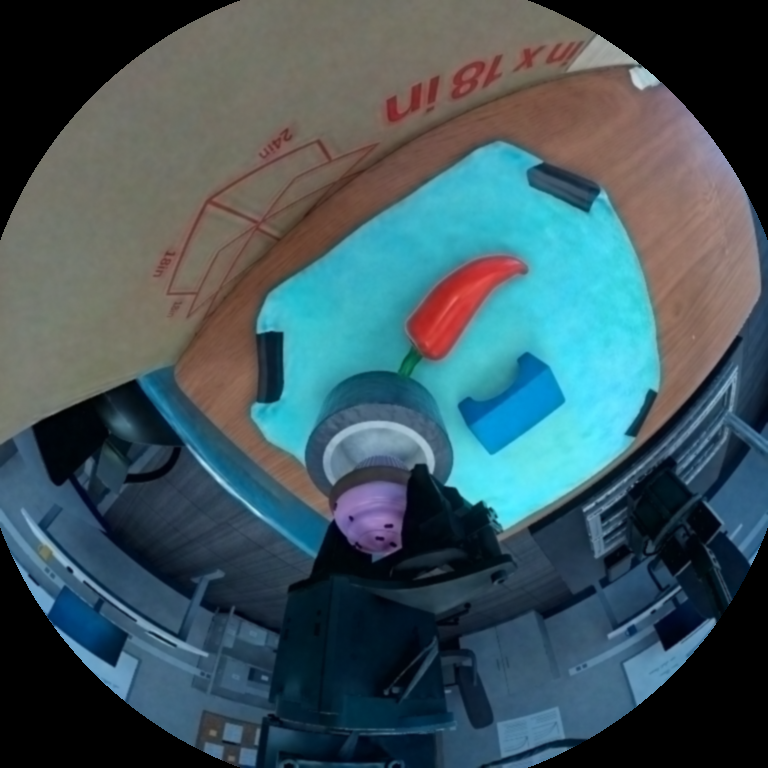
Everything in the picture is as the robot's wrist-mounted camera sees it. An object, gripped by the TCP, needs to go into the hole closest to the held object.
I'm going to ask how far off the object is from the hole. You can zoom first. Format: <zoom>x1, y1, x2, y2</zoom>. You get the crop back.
<zoom>230, 410, 450, 630</zoom>
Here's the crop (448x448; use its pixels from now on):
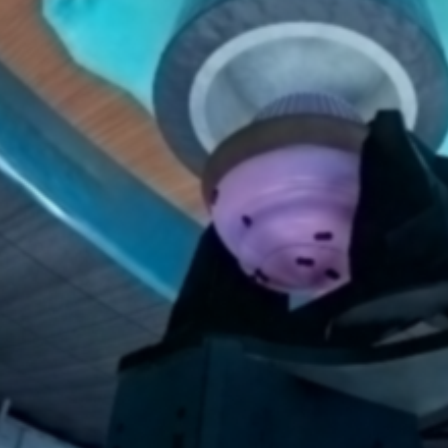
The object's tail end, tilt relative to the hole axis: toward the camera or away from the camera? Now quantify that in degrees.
1° toward
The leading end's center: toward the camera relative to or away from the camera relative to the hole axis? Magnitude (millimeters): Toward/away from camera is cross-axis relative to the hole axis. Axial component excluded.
4 mm away
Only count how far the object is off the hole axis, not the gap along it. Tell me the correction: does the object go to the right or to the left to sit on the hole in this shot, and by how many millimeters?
To the left, 1 millimeter
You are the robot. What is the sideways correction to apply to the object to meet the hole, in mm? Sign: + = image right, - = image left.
-1 mm
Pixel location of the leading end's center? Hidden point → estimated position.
(307, 132)
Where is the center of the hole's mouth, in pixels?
(303, 118)
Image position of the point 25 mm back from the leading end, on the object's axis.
(307, 200)
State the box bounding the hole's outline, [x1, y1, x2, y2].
[204, 36, 401, 184]
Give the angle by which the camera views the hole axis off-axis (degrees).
42
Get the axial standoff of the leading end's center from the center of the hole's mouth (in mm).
1
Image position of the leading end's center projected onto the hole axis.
(303, 121)
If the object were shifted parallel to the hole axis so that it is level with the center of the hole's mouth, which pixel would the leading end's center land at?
(307, 128)
